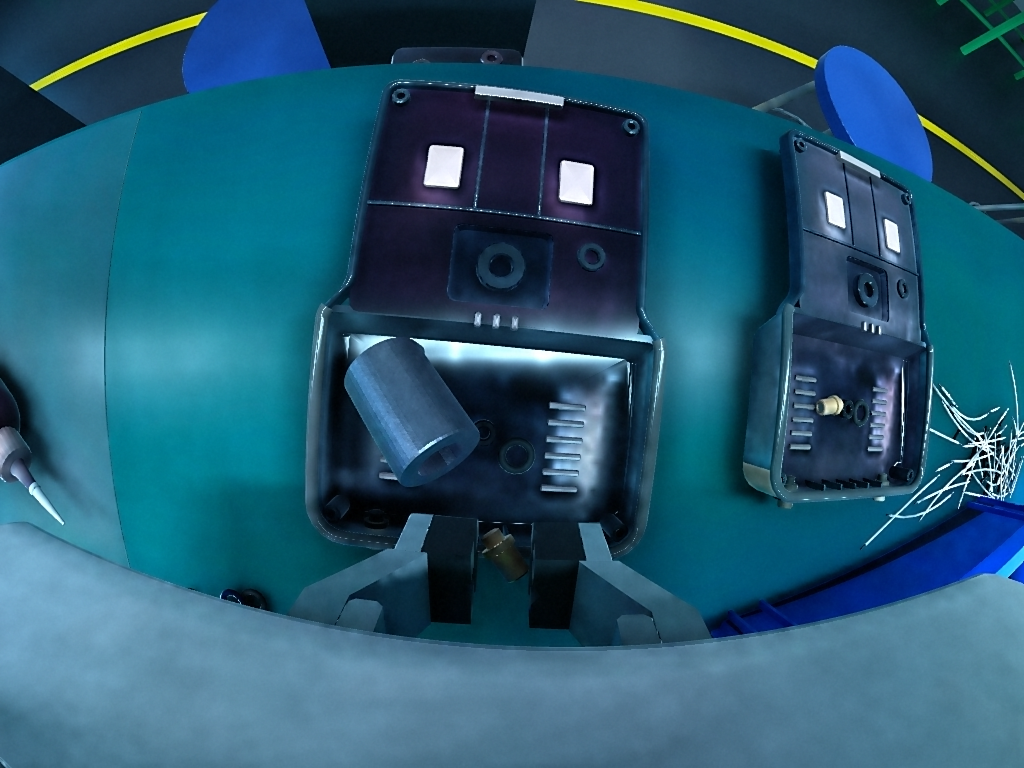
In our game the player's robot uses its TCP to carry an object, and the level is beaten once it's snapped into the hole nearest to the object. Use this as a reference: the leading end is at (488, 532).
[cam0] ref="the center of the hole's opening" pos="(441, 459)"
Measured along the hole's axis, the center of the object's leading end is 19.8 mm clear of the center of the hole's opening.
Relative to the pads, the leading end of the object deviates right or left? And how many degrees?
36.5° left
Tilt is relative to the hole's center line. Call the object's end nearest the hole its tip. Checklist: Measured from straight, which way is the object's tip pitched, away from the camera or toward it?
The tip is pitched 13.5° toward the camera.
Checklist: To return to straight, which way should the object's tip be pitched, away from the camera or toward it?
The tip should be pitched 13.5° away from the camera.
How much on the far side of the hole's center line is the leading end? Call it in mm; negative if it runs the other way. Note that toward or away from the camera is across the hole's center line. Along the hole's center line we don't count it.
1.7
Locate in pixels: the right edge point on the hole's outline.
(463, 444)
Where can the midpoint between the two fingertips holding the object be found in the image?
(504, 543)
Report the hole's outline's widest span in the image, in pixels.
53
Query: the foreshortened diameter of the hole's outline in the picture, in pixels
18
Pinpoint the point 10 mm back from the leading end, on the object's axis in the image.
(513, 569)
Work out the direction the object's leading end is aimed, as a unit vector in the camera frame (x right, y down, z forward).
[-0.55, -0.82, 0.15]
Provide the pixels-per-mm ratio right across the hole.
4.3
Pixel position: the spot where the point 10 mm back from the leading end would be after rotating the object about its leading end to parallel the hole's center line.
(514, 569)
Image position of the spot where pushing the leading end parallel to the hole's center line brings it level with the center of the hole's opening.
(441, 462)
